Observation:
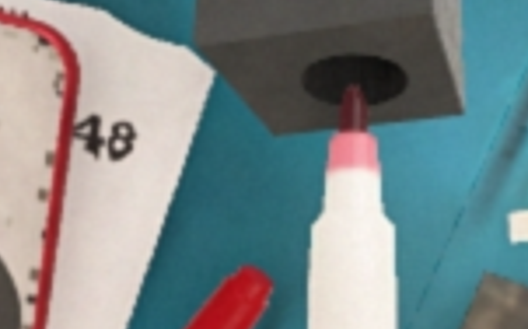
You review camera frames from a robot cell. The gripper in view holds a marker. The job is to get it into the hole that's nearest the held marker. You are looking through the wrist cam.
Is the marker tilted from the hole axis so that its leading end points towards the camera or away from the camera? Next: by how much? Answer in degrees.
4° towards
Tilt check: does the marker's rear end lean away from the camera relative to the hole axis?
Yes
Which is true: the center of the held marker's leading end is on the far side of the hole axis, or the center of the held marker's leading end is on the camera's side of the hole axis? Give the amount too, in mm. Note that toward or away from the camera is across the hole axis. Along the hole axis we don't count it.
0.4 mm to the camera's side
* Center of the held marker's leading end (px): (353, 85)
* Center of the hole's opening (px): (354, 82)
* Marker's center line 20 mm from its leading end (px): (352, 217)
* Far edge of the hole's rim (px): (354, 106)
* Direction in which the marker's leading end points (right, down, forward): [0.00, -0.98, 0.22]
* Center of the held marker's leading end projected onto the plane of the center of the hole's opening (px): (353, 80)
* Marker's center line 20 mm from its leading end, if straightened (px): (353, 214)
